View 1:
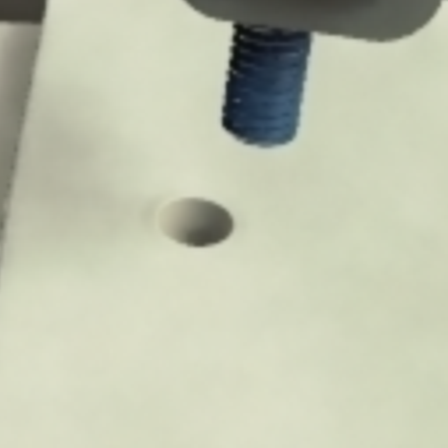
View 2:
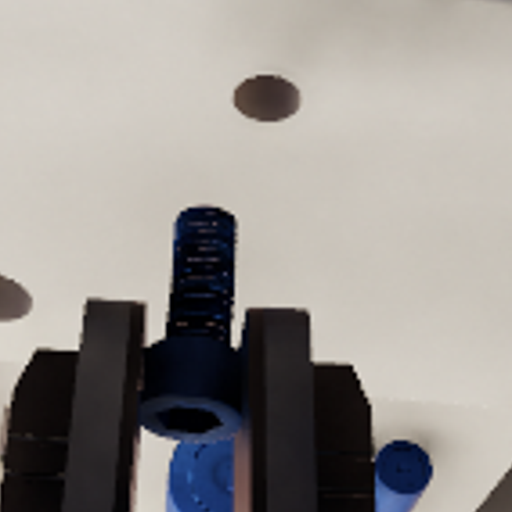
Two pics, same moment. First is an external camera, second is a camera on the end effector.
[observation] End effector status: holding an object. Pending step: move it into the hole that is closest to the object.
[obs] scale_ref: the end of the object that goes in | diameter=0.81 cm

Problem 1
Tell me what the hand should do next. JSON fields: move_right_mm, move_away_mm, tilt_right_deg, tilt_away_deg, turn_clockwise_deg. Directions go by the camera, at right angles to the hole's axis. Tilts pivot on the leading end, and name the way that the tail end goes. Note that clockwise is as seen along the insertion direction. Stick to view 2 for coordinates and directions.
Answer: {"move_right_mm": 6.6, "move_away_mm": -4.2, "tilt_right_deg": -1, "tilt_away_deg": 0, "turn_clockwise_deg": 0}
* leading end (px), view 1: (258, 128)
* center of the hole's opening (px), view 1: (194, 220)
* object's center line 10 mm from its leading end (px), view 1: (272, 41)
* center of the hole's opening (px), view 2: (267, 99)
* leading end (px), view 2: (206, 220)
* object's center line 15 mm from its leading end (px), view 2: (197, 322)
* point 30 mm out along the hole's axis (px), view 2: (255, 289)
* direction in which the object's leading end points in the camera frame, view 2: [0.06, -0.84, 0.53]
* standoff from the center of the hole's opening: 17.7 mm
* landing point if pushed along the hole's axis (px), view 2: (216, 116)
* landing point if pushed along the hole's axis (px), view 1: (237, 257)

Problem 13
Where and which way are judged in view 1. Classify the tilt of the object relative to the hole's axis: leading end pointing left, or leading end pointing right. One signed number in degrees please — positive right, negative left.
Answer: +0.4
